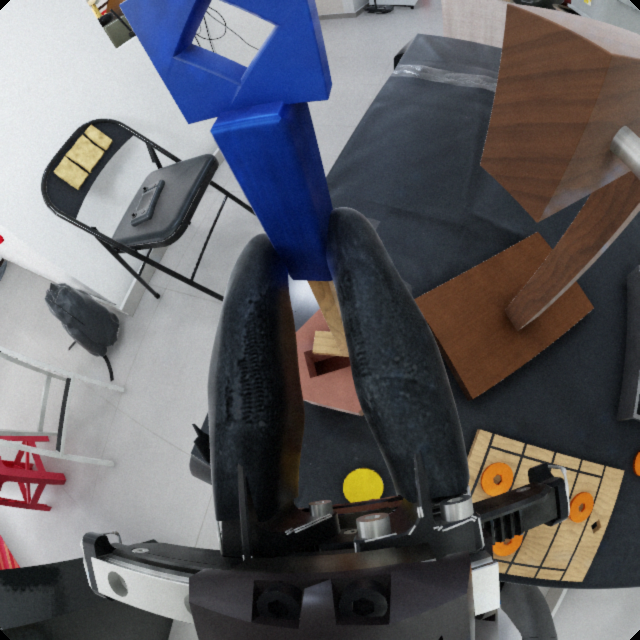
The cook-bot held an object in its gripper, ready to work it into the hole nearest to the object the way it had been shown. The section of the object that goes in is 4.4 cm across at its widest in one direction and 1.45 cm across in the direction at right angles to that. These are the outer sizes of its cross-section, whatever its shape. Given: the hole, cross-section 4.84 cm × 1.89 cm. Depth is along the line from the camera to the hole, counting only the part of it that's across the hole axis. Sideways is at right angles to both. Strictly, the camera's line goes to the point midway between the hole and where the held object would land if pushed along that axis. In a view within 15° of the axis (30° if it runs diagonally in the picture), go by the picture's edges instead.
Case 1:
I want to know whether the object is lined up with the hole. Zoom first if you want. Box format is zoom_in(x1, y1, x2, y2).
zoom_in(230, 160, 510, 440)
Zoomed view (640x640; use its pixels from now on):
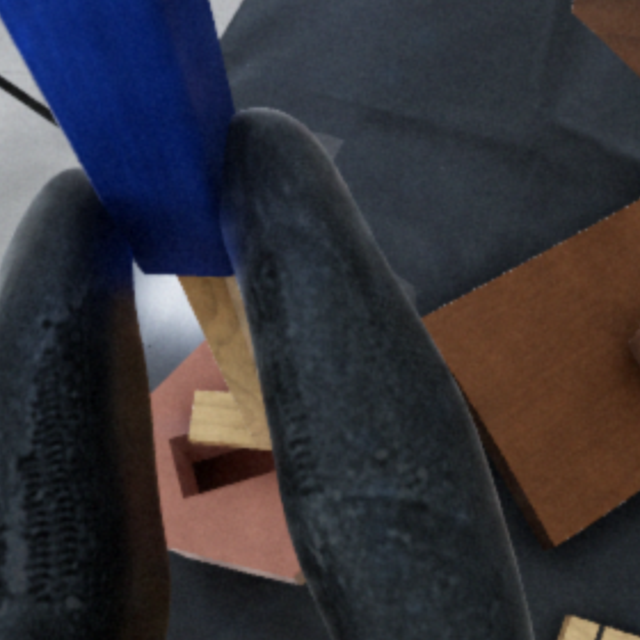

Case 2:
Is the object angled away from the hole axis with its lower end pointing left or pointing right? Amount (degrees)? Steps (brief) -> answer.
Lower end at (271, 425)
50 mm back along its center line: (250, 364)
If it were straight, that would be at (245, 360)
The difference has a component of 3.2 px right
At about 4.64 px/mm, that's 3.2 / 4.64 = 0.7 mm
Its top leans asin(0.7 / 50) = 1° that way, so its lower end points left
So: Left, 1 deg

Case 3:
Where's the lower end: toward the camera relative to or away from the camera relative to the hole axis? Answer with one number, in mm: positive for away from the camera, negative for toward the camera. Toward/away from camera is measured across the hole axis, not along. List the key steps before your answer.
Lower end at (271, 425), hole at (253, 444)
Gap along the axis ≈ 7.3 mm
Pushed straight in, it lands at (273, 431)
Its miss has a component of 3.3 px away from the camera
Scale that way ≈ 3.28 px/mm
Offset = 3.3 / 3.28 = 1.0 mm
So: 1.0

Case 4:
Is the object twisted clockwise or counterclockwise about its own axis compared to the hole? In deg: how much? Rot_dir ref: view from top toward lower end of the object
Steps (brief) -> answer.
Across its lower end, its midline runs from (195, 419) to (348, 430)
Matched to the hole, that would run from (196, 447) to (345, 401)
So it's rolled about 22° clockwise
So: Clockwise, 22 deg

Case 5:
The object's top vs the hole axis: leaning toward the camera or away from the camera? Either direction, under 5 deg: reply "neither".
neither
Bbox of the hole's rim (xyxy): [168, 390, 343, 498]
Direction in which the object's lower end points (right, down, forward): [0.17, 0.34, 0.92]
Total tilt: 2 deg
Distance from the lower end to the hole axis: 6.9 mm
